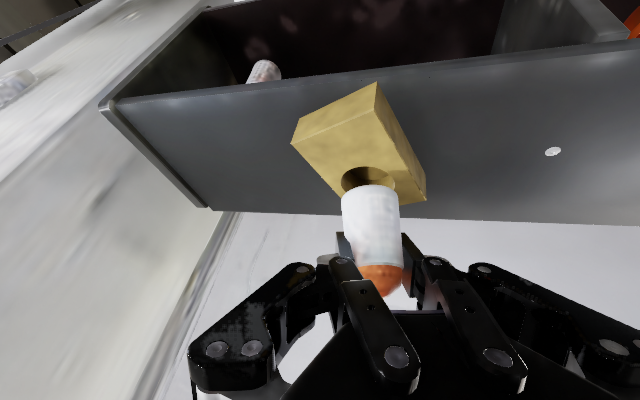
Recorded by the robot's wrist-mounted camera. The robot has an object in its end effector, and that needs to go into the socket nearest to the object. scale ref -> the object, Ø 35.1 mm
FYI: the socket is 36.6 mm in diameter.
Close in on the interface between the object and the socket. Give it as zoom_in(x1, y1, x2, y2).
zoom_in(260, 90, 450, 280)
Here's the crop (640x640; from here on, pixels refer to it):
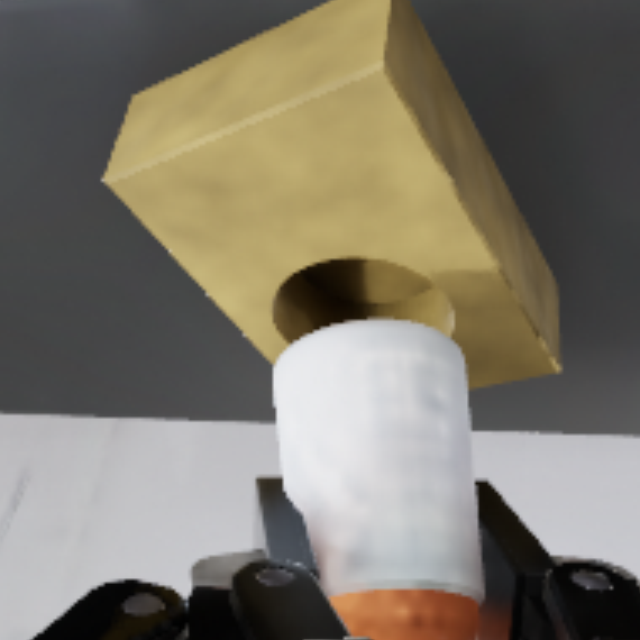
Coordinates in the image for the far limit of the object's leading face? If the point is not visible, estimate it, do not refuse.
(359,401)
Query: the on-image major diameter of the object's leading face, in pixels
187 px
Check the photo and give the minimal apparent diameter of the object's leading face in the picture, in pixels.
86 px
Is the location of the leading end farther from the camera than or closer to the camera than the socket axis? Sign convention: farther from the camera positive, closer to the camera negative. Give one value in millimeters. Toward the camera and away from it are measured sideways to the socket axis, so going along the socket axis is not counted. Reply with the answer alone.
-6.7
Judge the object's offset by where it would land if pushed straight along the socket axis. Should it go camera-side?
No.
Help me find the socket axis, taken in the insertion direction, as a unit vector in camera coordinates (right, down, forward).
[0.19, -0.81, 0.56]
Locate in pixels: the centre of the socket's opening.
(360,319)
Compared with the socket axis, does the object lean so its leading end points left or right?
left
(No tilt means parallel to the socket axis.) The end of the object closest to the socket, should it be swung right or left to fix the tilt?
It should be swung right.
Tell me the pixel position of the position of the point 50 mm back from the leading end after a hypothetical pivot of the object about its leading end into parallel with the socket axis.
(338,618)
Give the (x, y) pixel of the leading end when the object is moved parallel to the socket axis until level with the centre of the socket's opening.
(372,298)
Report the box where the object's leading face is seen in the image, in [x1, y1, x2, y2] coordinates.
[274, 314, 460, 401]
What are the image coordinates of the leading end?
(366,361)
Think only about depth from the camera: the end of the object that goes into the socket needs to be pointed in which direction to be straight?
Away from the camera
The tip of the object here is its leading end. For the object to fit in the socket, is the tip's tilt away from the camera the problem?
No
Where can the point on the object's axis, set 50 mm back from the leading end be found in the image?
(391,634)
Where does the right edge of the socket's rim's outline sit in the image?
(453,328)
